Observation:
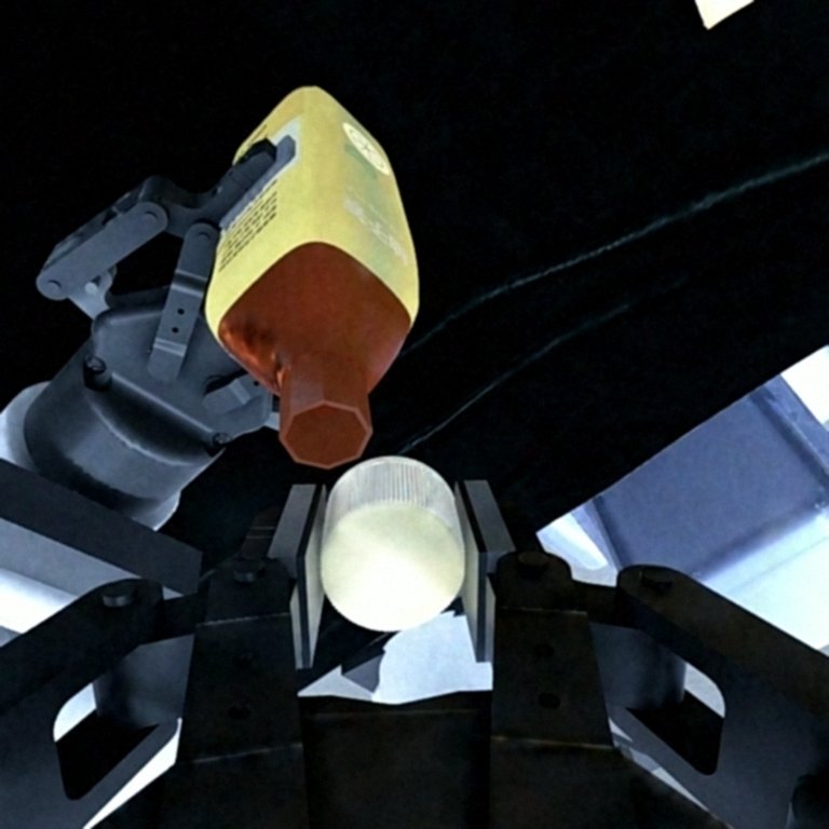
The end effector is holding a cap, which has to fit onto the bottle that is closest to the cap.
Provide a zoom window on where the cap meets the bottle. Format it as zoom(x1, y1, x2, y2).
zoom(170, 300, 540, 670)
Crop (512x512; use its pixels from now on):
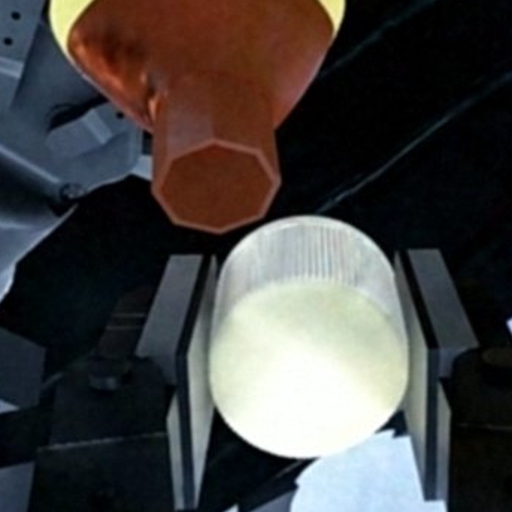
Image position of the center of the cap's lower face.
(308, 299)
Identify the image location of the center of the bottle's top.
(216, 188)
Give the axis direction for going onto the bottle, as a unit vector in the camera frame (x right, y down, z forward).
[-0.14, -0.64, 0.76]
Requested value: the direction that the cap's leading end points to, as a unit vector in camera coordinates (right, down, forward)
[-0.04, -0.28, 0.96]
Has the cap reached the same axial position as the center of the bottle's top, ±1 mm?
No
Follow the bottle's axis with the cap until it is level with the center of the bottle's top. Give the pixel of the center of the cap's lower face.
(291, 183)
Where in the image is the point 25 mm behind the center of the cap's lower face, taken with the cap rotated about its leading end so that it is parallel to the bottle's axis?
(327, 423)
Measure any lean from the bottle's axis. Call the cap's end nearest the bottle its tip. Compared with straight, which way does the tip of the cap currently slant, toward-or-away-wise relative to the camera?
Away from the camera
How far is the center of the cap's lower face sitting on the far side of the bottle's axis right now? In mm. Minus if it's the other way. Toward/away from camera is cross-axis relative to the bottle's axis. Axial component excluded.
0.7
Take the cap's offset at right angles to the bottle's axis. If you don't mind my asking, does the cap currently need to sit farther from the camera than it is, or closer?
closer
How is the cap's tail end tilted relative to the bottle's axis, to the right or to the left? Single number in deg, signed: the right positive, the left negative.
-4
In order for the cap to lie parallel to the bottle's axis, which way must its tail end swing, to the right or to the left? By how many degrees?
Right, 4°
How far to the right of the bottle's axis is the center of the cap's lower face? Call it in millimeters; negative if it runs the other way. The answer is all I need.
14.3
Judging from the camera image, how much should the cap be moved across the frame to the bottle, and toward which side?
14.3 mm toward the left
